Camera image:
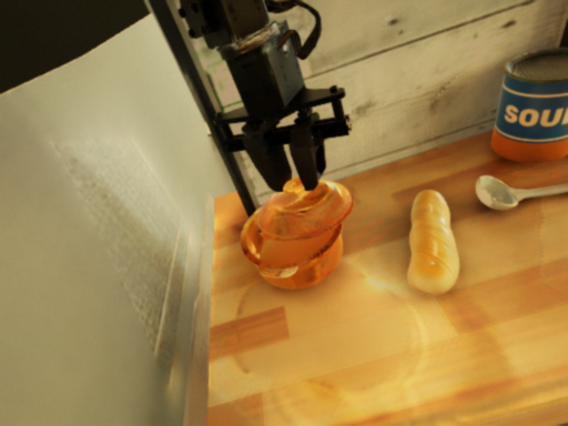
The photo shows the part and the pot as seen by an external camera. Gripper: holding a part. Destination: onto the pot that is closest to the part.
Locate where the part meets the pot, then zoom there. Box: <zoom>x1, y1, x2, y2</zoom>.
<zoom>170, 100, 420, 350</zoom>
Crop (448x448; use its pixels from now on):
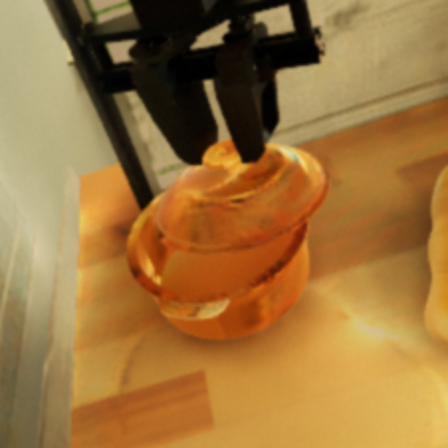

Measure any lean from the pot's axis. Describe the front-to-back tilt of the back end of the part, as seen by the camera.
Leaning away from the camera

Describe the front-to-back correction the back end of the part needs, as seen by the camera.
Leaning toward the camera

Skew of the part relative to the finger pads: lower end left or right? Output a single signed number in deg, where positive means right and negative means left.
0

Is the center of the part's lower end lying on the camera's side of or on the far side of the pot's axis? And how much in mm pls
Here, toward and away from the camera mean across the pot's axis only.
0.3 mm to the far side
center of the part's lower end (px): (239, 195)
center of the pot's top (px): (214, 227)
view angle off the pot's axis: 48°
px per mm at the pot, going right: 2.1
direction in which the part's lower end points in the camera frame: [0.30, 0.81, 0.51]
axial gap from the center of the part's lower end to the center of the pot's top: 13.4 mm
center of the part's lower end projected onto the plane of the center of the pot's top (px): (245, 216)
